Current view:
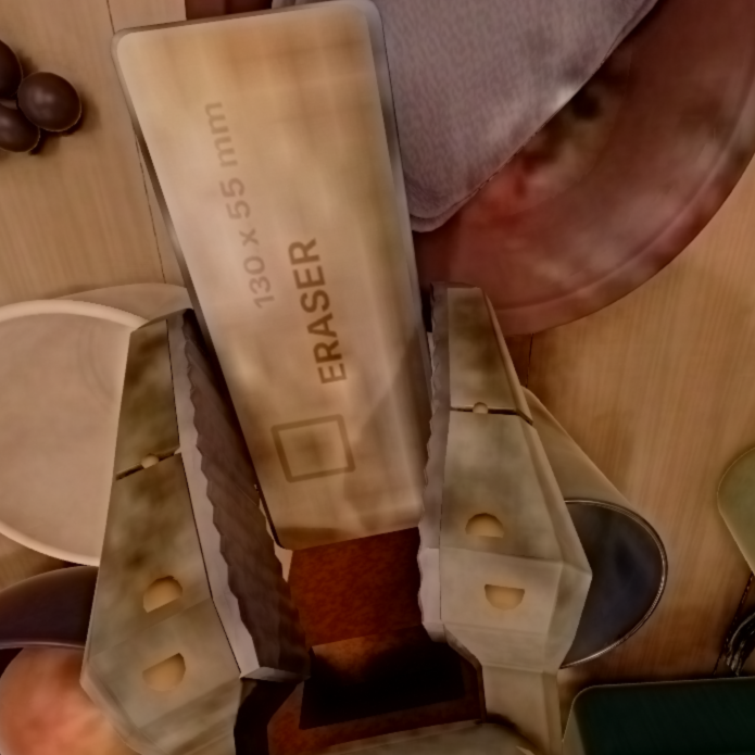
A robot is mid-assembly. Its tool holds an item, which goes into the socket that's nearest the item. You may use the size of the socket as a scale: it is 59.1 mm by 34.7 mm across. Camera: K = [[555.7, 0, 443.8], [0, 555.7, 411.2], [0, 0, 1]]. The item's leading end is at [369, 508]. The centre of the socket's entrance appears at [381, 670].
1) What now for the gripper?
Swing the item's tail end 5° toward the camera, pivoting on its leading end. Shift the item 11 mm left and 2 mm toward the camera. Then guide it straight in.

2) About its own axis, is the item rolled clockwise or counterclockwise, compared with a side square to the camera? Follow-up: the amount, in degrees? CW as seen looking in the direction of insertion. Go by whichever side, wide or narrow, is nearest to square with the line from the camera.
Clockwise, 7°

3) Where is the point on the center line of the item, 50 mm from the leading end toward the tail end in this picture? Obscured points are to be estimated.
[335, 363]

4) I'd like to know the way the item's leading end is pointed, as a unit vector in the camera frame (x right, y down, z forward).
[0.14, 0.91, 0.40]

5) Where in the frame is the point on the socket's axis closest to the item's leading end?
[335, 524]

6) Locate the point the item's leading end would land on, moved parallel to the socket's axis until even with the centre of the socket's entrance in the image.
[409, 654]
